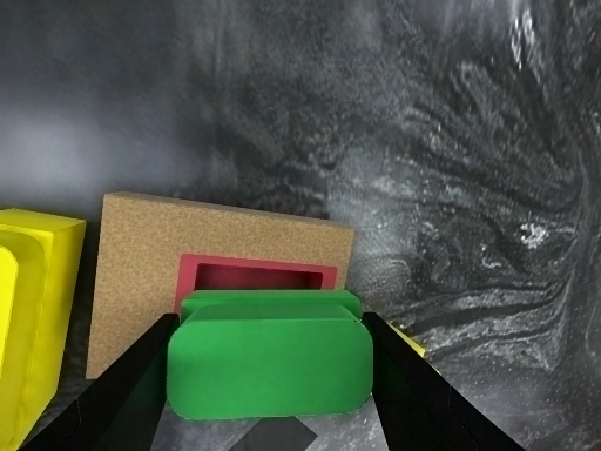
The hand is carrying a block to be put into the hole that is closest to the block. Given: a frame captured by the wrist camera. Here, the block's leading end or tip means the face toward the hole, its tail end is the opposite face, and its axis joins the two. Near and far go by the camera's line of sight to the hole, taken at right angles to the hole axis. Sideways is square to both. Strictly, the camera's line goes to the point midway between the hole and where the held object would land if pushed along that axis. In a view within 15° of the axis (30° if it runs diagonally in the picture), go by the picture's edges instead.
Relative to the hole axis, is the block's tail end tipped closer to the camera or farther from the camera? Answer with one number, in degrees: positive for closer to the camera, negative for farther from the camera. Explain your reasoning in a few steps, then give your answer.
Leading end at (272, 328)
30 mm back along its center line: (273, 357)
If it were straight, that would be at (293, 371)
The difference has a component of 20.3 px closer to the camera
At about 2.72 px/mm, that's 20.3 / 2.72 = 7.5 mm
Its tail end leans asin(7.5 / 30) = 14° that way, so its leading end points farther from the camera
=> 14

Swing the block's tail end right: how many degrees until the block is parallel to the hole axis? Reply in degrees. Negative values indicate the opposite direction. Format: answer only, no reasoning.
7

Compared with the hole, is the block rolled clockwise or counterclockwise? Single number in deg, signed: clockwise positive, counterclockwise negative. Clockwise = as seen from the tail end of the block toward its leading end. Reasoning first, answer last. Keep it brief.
Across its leading end, its midline runs from (192, 329) to (347, 327)
Matched to the hole, that would run from (193, 320) to (347, 336)
So it's rolled about 7° counterclockwise
=> -7
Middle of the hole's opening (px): (260, 299)
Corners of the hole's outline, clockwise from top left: (197, 262), (323, 273), (313, 331), (188, 329)
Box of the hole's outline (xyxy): [188, 262, 323, 331]
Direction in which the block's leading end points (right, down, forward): [-0.10, 0.03, 0.99]
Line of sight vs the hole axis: 24°
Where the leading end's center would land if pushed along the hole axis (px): (258, 299)
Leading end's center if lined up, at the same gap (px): (274, 328)
